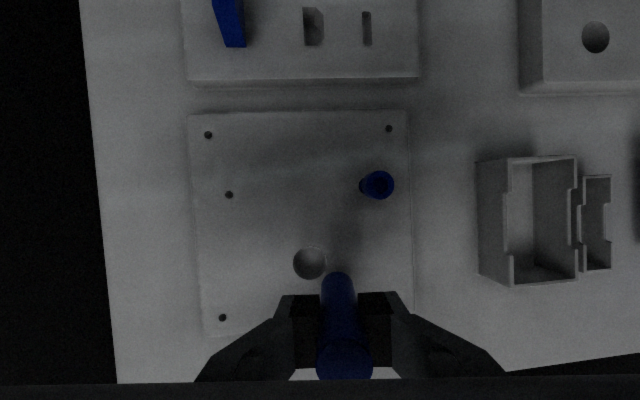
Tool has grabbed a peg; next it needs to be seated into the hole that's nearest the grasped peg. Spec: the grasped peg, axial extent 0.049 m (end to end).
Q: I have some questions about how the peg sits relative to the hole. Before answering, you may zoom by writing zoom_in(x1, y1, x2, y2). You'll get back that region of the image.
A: zoom_in(230, 200, 420, 390)
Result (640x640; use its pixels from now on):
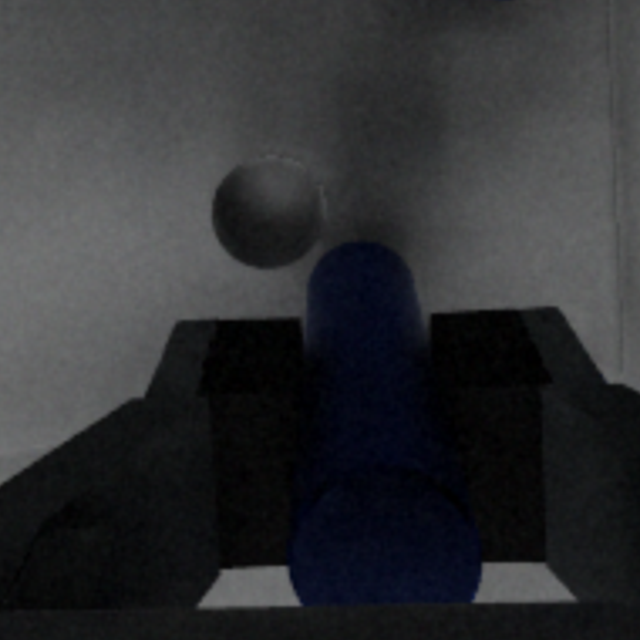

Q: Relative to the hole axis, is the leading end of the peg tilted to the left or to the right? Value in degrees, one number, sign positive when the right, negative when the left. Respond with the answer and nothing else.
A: 7

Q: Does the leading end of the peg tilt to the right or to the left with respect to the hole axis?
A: Right

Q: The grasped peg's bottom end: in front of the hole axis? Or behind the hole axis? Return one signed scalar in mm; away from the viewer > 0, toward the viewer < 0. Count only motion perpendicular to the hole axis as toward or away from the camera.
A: 14.4

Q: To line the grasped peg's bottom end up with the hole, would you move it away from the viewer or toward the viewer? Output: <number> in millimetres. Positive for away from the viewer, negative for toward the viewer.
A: -14.4
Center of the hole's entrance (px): (269, 212)
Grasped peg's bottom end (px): (361, 292)
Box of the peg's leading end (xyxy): [307, 239, 415, 344]
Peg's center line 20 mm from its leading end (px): (367, 366)
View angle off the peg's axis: 25 degrees
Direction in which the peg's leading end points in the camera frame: [0.04, -0.05, 1.00]
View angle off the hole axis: 18 degrees
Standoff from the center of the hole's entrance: 3.8 mm
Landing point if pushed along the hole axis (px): (357, 281)
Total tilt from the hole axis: 8 degrees
